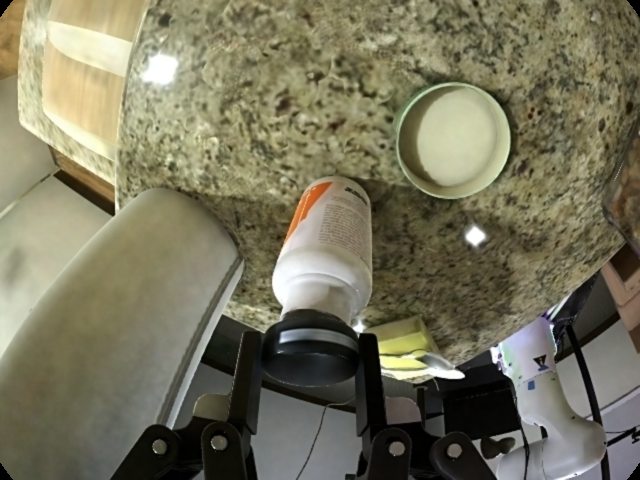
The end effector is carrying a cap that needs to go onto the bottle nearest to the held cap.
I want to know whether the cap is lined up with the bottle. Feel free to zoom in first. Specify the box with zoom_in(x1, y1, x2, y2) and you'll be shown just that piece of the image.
zoom_in(240, 280, 380, 420)
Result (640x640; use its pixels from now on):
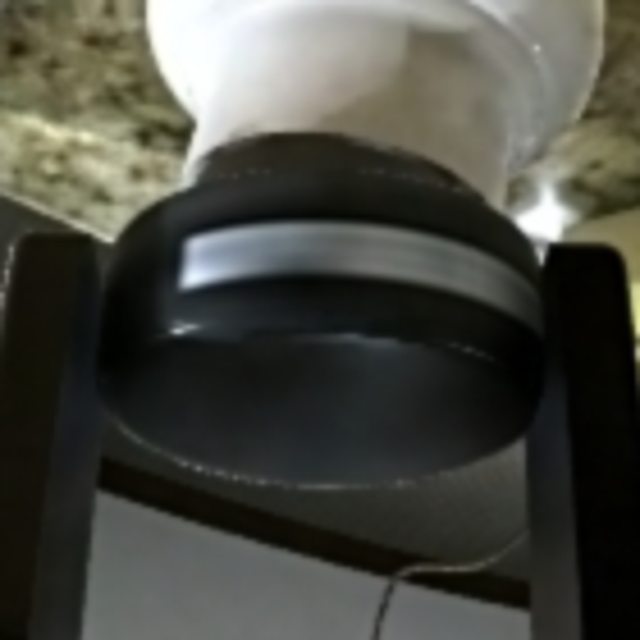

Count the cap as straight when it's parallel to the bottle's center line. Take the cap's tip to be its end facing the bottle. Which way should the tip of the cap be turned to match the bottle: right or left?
Right

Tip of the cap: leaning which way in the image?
Left

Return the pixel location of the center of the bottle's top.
[337, 228]

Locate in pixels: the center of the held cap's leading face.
[325, 282]

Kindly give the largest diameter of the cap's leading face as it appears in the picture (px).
430 px

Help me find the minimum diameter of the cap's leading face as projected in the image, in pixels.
206 px

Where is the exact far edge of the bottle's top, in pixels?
[324, 302]

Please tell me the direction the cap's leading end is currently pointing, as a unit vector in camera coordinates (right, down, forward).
[0.00, -0.64, 0.77]

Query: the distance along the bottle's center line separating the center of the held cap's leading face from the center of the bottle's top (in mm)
6.4 mm

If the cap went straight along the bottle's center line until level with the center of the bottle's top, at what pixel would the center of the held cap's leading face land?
[335, 226]
